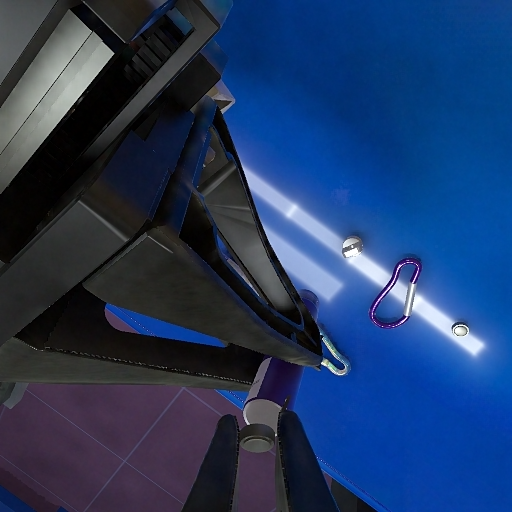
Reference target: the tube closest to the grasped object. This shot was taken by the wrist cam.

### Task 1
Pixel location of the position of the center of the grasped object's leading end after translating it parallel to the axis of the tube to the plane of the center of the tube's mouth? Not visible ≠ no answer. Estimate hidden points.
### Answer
[262, 417]
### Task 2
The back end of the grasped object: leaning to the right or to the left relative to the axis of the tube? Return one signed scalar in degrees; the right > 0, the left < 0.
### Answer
17.7
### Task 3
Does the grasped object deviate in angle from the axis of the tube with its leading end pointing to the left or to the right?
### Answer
left
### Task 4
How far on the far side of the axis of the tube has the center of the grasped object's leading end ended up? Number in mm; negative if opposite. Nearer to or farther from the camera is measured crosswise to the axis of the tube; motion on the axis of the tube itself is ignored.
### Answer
0.5
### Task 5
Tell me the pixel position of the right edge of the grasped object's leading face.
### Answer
[274, 434]
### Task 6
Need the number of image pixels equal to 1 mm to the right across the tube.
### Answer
3.9
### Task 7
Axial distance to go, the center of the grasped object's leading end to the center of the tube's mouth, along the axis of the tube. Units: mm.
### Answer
4.8 mm
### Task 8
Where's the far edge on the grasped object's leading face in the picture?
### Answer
[253, 441]
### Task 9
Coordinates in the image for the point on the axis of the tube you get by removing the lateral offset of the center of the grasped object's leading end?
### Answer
[260, 432]
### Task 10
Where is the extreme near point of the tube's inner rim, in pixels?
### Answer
[271, 403]
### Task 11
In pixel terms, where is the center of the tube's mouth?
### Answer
[266, 417]
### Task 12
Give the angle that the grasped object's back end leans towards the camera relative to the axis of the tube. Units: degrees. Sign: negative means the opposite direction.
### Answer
-10.3
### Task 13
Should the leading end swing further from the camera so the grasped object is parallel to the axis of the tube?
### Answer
yes
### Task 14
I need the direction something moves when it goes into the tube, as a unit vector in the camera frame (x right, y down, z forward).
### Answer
[0.28, -0.39, 0.88]
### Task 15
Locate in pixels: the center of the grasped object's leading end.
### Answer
[257, 432]
